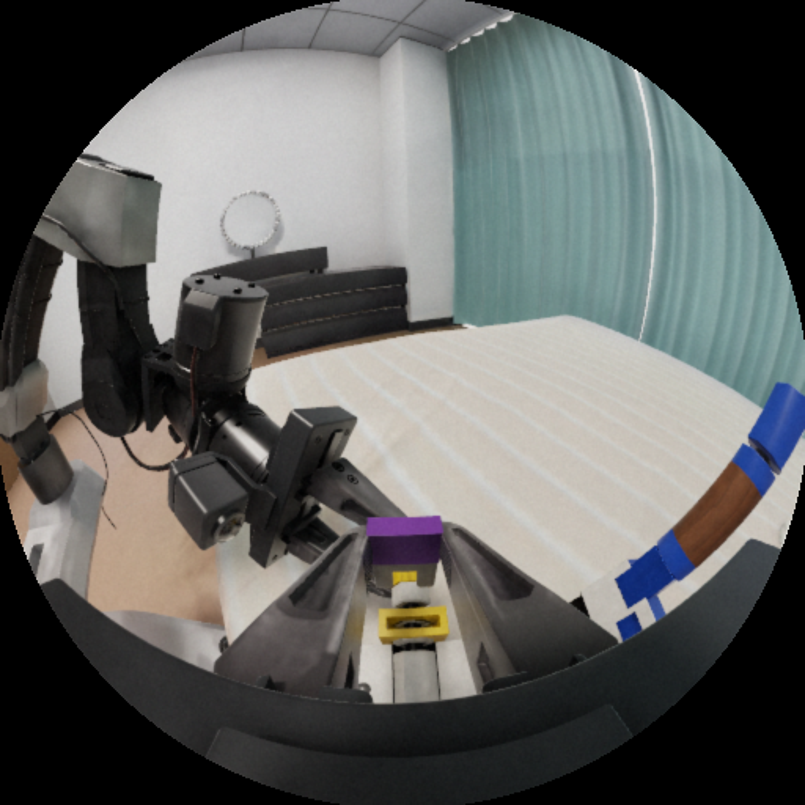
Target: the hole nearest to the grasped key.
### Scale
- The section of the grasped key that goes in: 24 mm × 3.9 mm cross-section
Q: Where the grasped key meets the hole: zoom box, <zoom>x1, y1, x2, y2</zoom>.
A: <zoom>340, 500, 500, 660</zoom>
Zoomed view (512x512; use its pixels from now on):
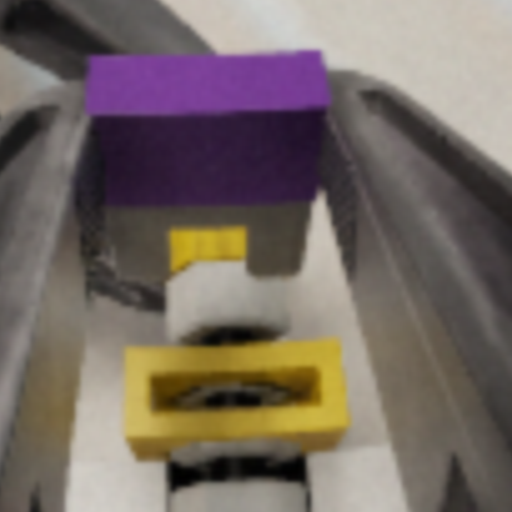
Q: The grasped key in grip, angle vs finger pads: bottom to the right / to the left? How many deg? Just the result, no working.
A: 0°
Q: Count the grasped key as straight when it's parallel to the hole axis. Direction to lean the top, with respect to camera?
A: Toward the camera.
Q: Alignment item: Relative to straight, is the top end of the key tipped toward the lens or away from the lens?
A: The top end is tipped 6° away from the lens.
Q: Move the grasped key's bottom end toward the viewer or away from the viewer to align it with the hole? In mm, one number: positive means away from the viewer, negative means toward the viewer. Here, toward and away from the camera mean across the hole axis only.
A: -11.7
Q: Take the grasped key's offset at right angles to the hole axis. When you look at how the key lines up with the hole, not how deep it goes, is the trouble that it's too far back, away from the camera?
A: Yes
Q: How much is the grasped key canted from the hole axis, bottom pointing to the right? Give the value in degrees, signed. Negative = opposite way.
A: 0
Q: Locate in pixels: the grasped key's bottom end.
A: (209, 276)
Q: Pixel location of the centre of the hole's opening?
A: (234, 391)
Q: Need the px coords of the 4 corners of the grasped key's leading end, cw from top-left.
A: (124, 268), (293, 263), (294, 280), (123, 285)
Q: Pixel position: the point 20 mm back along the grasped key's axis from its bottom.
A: (208, 200)
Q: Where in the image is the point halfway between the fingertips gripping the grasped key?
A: (206, 121)
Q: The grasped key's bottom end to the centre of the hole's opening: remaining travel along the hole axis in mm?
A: Hard to tell when looking along the axis: about 8 to 23 mm. A side view would settle it.
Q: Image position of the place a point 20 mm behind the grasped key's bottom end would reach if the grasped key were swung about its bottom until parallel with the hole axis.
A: (206, 214)
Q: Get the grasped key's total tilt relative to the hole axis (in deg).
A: 6
